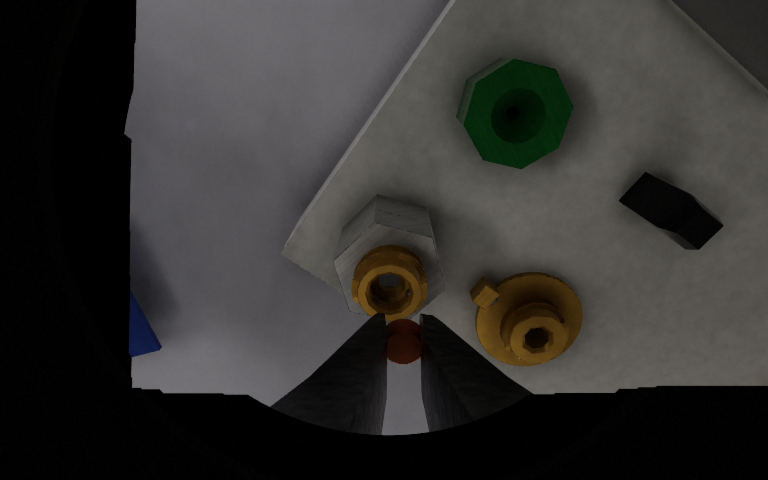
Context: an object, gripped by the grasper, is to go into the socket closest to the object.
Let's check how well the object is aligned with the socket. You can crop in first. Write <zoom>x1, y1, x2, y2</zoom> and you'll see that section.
<zoom>330, 240, 470, 380</zoom>
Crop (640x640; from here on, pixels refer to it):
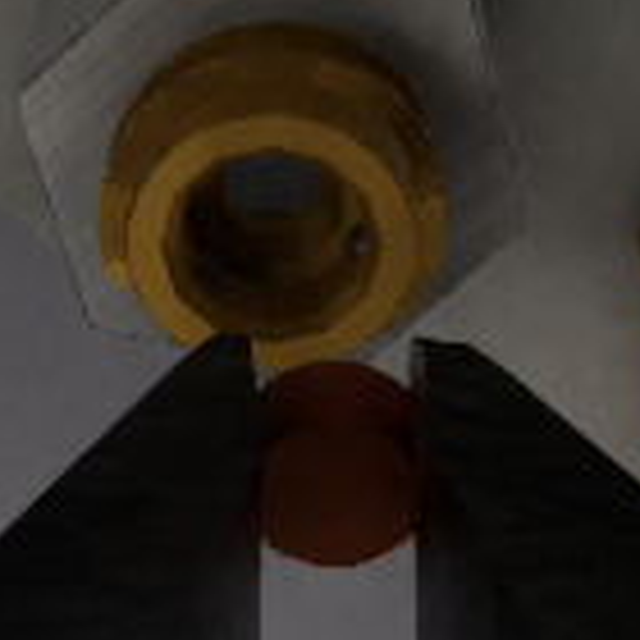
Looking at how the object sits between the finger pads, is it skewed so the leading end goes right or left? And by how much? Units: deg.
0°
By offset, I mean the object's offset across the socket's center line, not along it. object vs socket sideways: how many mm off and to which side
3.9 mm, right
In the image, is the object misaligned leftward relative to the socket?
No
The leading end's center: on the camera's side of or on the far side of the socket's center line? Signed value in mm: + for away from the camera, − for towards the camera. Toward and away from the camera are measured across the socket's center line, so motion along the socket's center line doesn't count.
5.4
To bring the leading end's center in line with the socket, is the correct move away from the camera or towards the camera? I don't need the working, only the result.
Towards
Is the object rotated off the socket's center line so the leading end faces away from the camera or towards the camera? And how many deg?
1° away
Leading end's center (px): (332, 433)
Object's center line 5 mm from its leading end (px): (335, 478)
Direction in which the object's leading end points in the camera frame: [0.01, -0.35, 0.94]
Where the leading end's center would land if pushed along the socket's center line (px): (329, 317)
